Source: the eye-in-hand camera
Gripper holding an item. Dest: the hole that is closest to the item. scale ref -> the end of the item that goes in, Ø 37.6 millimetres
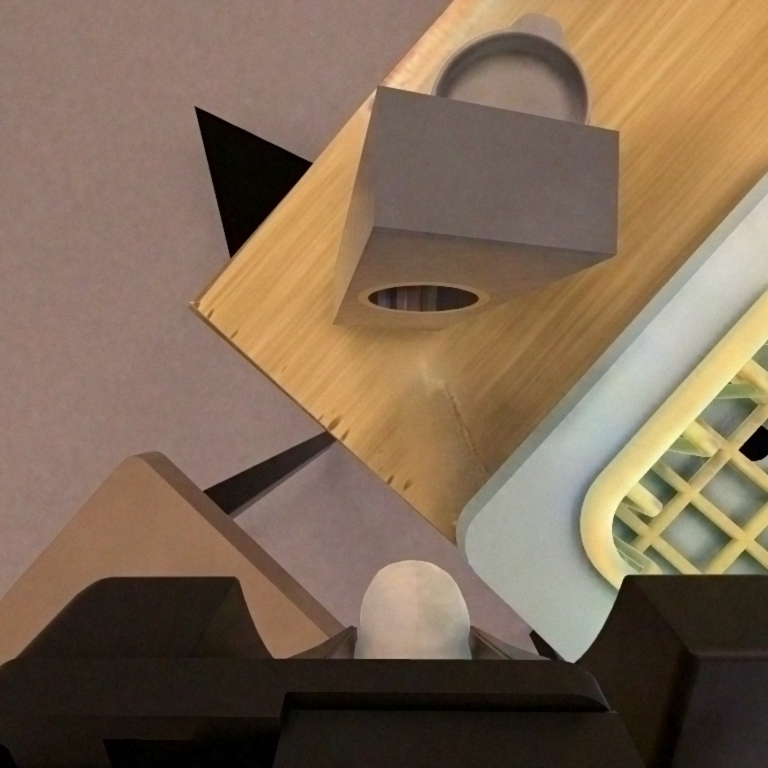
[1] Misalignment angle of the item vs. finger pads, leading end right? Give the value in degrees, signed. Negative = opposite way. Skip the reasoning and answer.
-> 3
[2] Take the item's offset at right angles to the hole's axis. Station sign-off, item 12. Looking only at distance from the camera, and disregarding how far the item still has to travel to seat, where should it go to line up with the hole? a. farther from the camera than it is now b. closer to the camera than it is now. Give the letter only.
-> a
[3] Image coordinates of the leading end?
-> (416, 565)
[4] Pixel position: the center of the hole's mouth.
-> (422, 300)
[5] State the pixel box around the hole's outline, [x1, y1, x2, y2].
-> [367, 285, 478, 311]
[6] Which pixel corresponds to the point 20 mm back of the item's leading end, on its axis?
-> (414, 622)
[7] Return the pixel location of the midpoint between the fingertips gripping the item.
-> (408, 636)
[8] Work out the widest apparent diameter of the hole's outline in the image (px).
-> 111
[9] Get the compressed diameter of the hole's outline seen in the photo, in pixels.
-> 26
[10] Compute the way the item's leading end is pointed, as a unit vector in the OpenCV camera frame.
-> [0.03, -1.00, 0.00]
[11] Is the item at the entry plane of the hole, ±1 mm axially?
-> No
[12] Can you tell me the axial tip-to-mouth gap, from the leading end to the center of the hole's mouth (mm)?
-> 93.2
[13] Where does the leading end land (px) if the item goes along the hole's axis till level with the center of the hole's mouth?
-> (423, 297)
